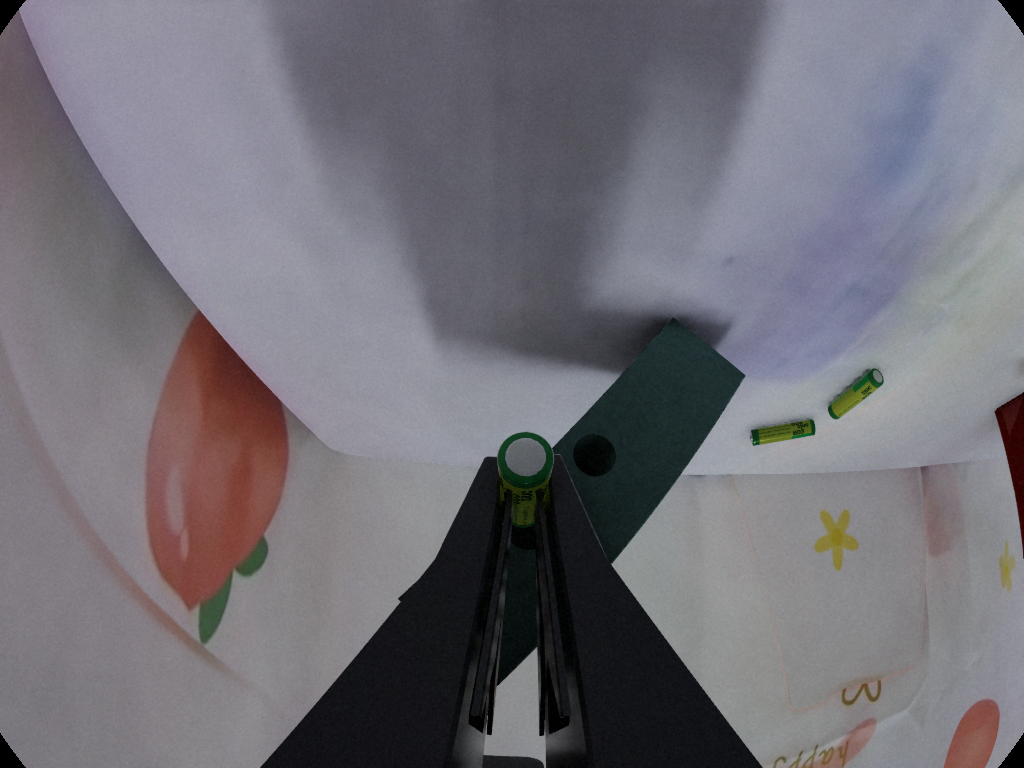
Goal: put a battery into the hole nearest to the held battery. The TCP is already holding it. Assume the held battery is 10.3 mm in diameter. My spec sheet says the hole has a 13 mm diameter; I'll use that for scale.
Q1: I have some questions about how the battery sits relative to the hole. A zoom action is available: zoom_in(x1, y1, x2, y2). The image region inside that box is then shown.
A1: zoom_in(460, 460, 580, 580)
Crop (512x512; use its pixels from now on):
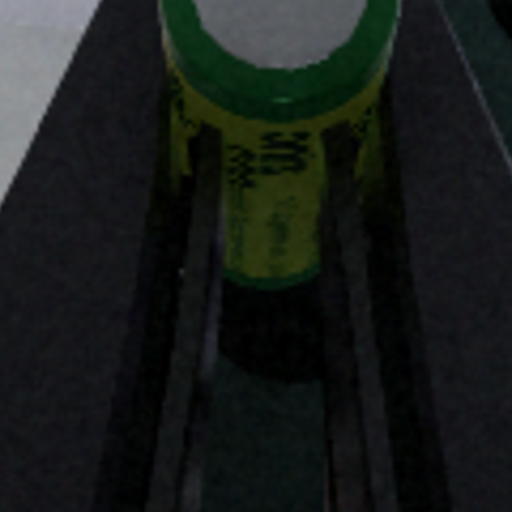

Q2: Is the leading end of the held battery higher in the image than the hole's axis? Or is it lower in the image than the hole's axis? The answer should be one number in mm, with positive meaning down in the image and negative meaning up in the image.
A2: -4.4

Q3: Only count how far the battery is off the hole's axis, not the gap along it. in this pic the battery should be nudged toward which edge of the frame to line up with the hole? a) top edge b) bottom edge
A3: b

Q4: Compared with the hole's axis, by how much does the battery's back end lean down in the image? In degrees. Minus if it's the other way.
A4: -1

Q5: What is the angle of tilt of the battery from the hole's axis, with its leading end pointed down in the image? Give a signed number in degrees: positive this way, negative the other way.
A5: 1

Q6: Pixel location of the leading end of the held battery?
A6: [267, 215]

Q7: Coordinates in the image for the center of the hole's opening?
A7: [293, 283]

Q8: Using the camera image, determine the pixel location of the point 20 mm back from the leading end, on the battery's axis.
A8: [272, 134]

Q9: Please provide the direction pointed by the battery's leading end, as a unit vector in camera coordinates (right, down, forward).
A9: [0.01, 0.50, 0.87]

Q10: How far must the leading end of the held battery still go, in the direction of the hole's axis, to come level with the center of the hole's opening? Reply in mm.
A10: Unclear from nearly end-on: probably 0 to 5 mm. A look from the side would help.

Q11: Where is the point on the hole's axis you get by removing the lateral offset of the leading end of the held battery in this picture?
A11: [293, 282]

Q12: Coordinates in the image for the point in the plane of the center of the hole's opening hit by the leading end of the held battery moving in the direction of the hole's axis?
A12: [267, 216]
